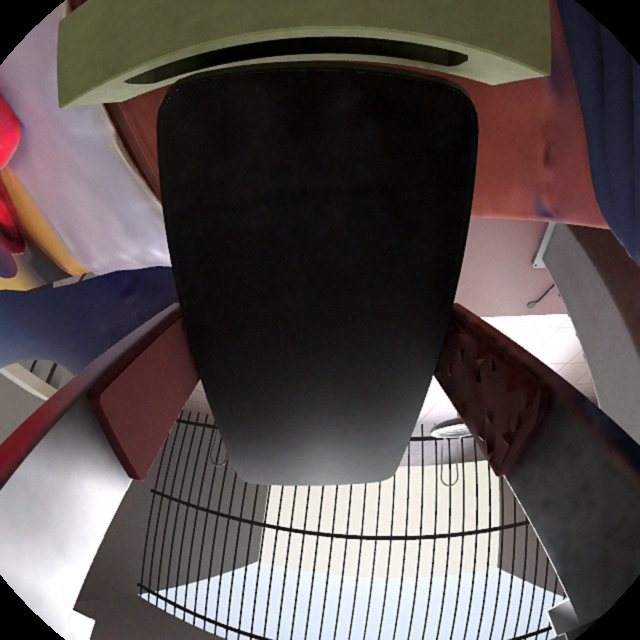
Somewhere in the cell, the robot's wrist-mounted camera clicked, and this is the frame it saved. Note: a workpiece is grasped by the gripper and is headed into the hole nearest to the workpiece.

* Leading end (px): [319, 64]
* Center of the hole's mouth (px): [280, 48]
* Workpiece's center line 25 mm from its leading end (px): [318, 176]
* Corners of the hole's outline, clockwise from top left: [117, 83], [475, 56], [453, 67], [150, 84]
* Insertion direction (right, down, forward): [0.01, -0.78, -0.62]
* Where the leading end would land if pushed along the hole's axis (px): [319, 49]
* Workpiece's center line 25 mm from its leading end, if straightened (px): [319, 175]
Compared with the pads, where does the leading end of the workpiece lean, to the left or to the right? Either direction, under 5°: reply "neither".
neither
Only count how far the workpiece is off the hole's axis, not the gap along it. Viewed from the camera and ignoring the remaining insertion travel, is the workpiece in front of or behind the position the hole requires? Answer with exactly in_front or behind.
behind
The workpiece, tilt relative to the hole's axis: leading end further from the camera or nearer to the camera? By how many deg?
7.9° further
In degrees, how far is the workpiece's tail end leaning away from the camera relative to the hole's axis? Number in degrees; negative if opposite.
-7.9
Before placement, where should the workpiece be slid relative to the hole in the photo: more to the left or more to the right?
It should be slid more to the left.
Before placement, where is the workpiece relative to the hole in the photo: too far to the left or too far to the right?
It's too far to the right.
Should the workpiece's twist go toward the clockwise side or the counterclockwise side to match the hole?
counterclockwise
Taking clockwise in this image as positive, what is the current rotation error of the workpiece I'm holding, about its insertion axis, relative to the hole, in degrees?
+7.6°
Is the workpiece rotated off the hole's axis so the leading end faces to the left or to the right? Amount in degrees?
0.7° right
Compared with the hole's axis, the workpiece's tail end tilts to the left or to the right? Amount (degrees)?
0.7° left
